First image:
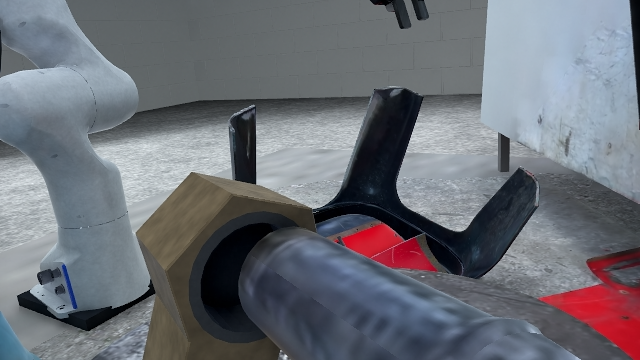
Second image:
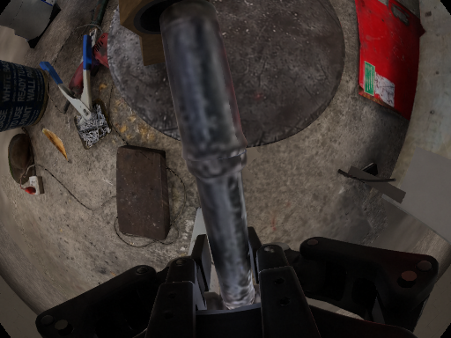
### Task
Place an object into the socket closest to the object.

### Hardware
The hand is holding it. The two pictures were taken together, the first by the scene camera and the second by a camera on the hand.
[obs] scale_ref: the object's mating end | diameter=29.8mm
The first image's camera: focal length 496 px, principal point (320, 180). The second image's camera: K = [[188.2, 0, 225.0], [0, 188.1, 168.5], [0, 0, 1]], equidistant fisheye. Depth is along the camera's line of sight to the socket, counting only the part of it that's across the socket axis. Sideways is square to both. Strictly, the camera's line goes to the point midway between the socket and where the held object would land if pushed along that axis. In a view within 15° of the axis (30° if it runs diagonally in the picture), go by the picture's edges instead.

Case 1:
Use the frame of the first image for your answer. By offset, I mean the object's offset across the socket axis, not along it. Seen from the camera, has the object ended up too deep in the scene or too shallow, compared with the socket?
Too deep
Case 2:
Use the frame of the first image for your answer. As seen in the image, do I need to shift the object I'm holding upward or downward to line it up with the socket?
downward
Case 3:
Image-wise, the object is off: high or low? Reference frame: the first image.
High
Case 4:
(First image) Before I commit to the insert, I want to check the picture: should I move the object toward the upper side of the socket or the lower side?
Move it toward the lower side in the picture.
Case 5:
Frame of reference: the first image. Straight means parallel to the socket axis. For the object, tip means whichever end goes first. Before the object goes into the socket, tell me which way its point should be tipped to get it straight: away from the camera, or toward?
Toward
